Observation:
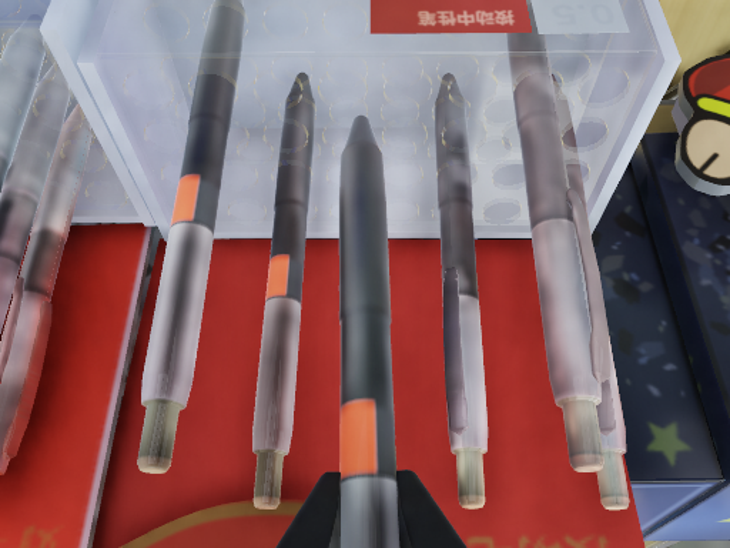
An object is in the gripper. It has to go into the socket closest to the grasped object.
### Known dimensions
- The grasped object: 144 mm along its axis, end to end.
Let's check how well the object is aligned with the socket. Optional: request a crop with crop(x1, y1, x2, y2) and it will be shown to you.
crop(230, 0, 460, 230)
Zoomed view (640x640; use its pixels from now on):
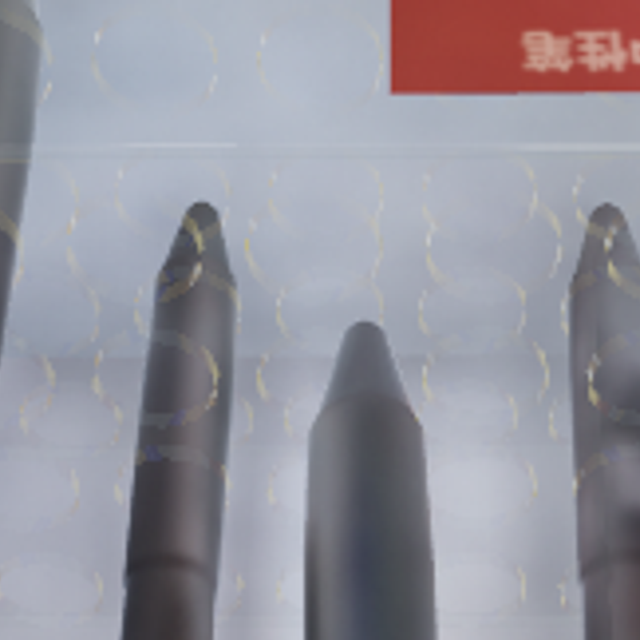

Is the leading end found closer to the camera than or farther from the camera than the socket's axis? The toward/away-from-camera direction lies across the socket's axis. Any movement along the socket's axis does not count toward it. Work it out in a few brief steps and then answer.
Leading end at (364,329), socket at (313,254)
Gap along the axis ≈ 12.6 mm
Pushed straight in, it lands at (365,234)
Its miss has a component of 21.5 px closer to the camera
Scale that way ≈ 8.31 px/mm
Offset = 21.5 / 8.31 = 2.6 mm
So: Closer

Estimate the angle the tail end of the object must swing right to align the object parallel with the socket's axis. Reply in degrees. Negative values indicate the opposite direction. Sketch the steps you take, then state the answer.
Leading end at (364,329)
30 mm back along its center line: (369,591)
If it were straight, that would be at (361,592)
The difference has a component of 7.9 px right
At about 12.27 px/mm, that's 7.9 / 12.27 = 0.6 mm
Its tail end leans asin(0.6 / 30) = 1° that way, so its leading end points left
So: -1

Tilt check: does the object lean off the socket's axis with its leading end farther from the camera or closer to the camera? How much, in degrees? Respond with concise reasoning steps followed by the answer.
If it were straight, the object would be seen about 44° from end-on
It's seen about 43° from end-on
Its tail end leans 44 - 43 = 1° closer to the camera, so its leading end points farther from the camera
So: Farther, 1°

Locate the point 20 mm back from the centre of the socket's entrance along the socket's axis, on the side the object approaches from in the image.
(308,408)
